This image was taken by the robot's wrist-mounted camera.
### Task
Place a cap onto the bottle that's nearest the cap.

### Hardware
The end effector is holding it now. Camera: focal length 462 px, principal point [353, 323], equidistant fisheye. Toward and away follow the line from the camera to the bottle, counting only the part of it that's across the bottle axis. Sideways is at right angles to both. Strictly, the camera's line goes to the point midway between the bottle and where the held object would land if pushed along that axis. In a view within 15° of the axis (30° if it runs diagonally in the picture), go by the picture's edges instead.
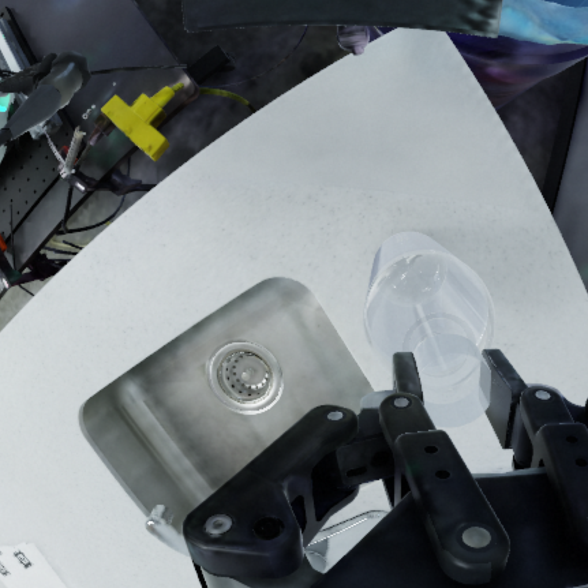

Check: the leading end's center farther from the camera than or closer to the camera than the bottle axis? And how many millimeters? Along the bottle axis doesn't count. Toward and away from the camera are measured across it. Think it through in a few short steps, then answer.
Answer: Leading end at [445, 370], bottle at [440, 350]
Gap along the axis ≈ 28.6 mm
Pushed straight on, it lands at [437, 347]
Its miss has a component of 3.8 px closer to the camera
Scale that way ≈ 2.17 px/mm
Offset = 3.8 / 2.17 = 1.8 mm
Answer: 1.8 mm closer
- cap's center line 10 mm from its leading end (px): [450, 382]
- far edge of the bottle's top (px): [451, 383]
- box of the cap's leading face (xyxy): [406, 333, 483, 403]
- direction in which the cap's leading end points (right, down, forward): [0.02, -0.35, 0.94]
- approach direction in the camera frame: [0.07, -0.25, 0.96]
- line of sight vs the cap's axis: 28°
